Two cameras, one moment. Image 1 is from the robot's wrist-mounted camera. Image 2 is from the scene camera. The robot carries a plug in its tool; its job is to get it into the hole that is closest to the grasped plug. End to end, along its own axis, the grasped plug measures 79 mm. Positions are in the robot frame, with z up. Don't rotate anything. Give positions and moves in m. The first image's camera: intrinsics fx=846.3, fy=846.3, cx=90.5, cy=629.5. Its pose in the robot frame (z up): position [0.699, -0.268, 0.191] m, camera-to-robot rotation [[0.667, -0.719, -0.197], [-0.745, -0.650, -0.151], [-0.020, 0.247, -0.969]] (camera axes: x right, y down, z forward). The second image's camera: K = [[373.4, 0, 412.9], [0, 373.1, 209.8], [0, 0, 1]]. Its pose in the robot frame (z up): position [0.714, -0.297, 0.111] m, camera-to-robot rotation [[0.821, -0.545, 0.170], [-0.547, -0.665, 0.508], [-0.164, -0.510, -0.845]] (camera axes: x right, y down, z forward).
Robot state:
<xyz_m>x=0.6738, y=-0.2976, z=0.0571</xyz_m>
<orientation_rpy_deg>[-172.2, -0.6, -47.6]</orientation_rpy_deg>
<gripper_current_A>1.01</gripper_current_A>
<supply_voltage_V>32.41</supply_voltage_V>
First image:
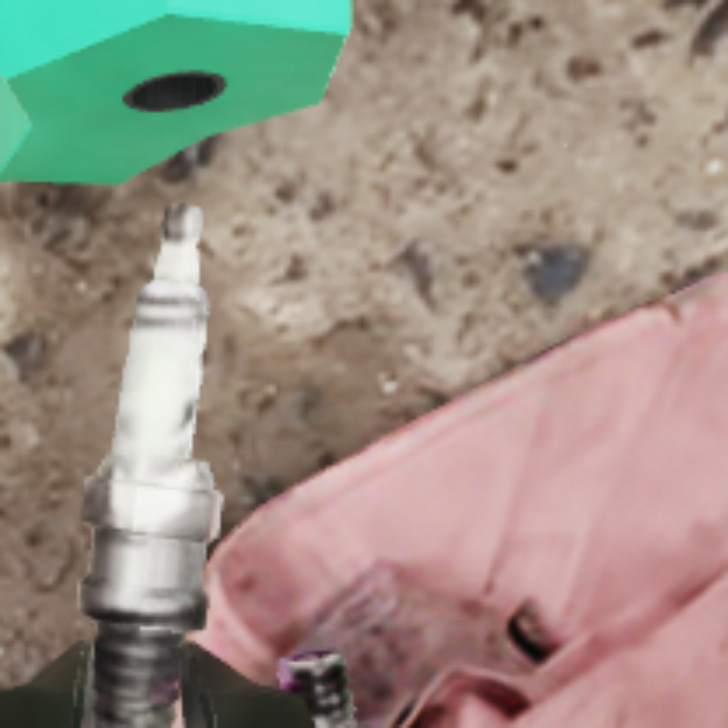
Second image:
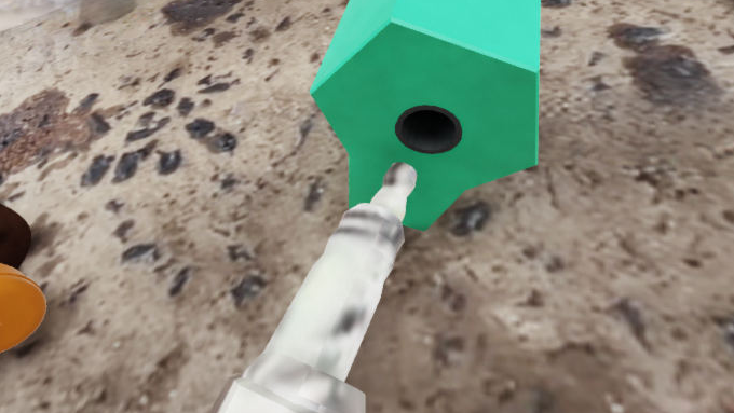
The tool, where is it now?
x=0.6738, y=-0.2976, z=0.0571

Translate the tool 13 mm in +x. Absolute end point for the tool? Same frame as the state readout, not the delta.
x=0.6868, y=-0.2976, z=0.0571
